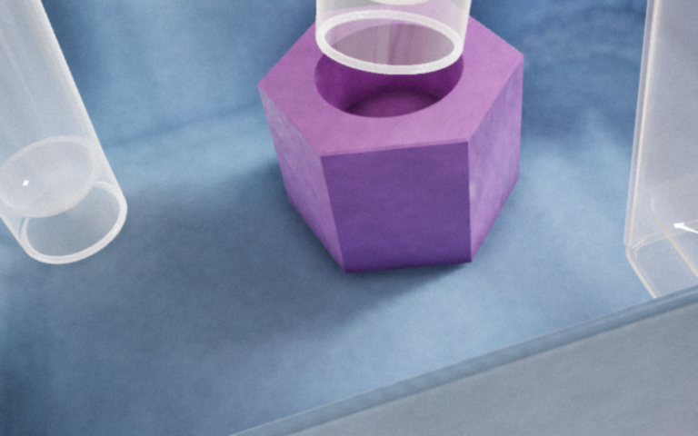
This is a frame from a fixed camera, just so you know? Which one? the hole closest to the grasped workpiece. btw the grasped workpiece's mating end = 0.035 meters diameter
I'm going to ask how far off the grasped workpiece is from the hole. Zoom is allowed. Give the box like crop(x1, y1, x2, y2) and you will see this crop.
crop(200, 0, 530, 330)
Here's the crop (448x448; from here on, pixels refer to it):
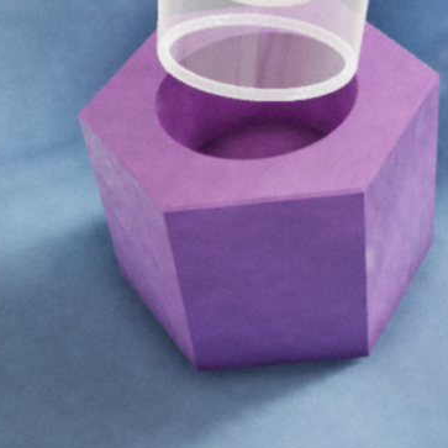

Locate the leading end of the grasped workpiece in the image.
(256,60)

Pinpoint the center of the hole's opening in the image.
(255,92)

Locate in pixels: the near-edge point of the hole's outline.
(263,158)

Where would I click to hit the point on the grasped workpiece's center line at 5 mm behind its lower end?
(259,32)

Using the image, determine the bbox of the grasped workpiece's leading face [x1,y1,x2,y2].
[157, 22, 356, 104]

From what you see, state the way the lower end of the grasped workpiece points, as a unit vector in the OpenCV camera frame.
[-0.06, 0.81, 0.58]

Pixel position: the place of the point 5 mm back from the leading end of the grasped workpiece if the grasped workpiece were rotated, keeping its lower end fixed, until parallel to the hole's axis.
(253,35)

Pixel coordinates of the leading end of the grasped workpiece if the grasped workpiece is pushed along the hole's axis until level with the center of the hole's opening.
(260,92)

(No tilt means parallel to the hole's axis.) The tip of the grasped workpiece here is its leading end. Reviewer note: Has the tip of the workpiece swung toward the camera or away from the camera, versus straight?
The tip has swung 12° toward the camera.

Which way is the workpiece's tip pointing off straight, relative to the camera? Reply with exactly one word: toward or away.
toward

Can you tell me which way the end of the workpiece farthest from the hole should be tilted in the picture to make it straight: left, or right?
Left

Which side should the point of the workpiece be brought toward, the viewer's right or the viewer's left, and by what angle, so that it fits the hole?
The viewer's right, 11°

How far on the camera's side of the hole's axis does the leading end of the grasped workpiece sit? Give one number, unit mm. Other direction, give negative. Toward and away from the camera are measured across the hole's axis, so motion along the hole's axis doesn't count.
0.3
